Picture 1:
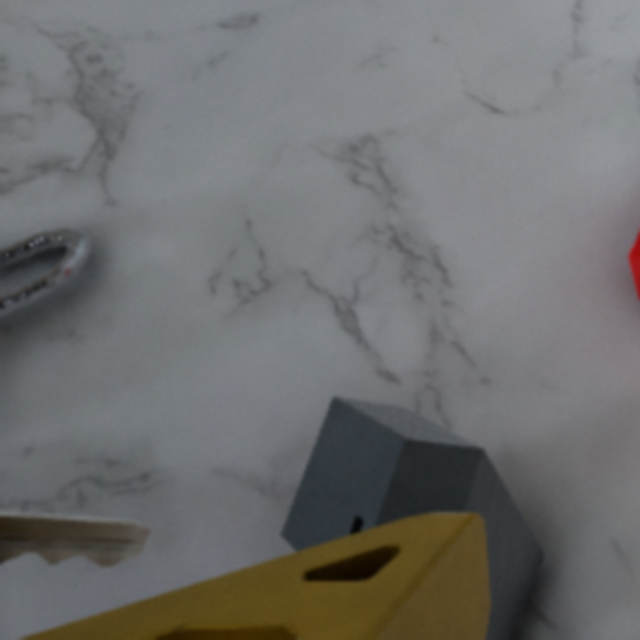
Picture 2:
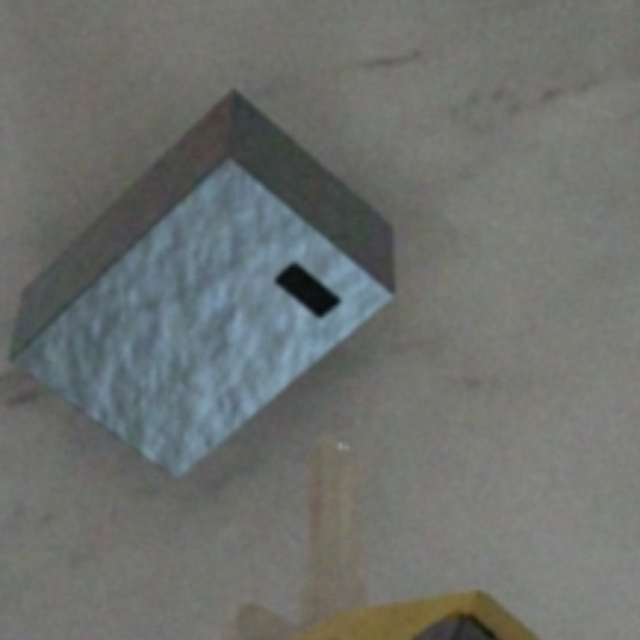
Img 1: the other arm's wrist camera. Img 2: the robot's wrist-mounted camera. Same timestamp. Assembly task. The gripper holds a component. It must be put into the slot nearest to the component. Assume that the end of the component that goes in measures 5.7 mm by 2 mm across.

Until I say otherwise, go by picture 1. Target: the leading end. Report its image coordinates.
x=144, y=541
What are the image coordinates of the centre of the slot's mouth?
x=351, y=541
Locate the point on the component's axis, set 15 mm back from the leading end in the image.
x=14, y=536
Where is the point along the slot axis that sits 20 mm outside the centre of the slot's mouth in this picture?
x=219, y=534
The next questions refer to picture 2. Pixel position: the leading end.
x=333, y=444
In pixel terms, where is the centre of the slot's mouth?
x=307, y=290
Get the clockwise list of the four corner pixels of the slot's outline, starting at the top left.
x=271, y=280, x=294, y=260, x=343, y=300, x=320, y=320
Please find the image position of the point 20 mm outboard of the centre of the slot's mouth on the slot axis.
x=305, y=400
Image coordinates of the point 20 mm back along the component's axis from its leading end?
x=336, y=579
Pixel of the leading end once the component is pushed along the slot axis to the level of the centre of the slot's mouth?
x=335, y=271
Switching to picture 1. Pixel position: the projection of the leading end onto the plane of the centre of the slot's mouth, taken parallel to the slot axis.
x=359, y=551
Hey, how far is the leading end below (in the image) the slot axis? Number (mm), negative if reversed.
1.3
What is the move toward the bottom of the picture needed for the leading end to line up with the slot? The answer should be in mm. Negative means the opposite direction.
-1.3
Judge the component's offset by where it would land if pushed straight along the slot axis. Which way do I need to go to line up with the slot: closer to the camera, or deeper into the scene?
Deeper into the scene.
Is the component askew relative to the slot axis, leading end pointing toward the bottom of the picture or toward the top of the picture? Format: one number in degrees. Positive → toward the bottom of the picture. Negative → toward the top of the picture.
0
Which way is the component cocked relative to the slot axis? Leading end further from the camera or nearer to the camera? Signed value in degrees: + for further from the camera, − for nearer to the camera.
1
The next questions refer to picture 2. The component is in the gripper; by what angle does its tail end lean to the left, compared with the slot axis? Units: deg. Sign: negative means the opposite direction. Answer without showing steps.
-1
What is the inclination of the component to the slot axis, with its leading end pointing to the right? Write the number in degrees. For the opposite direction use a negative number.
-1
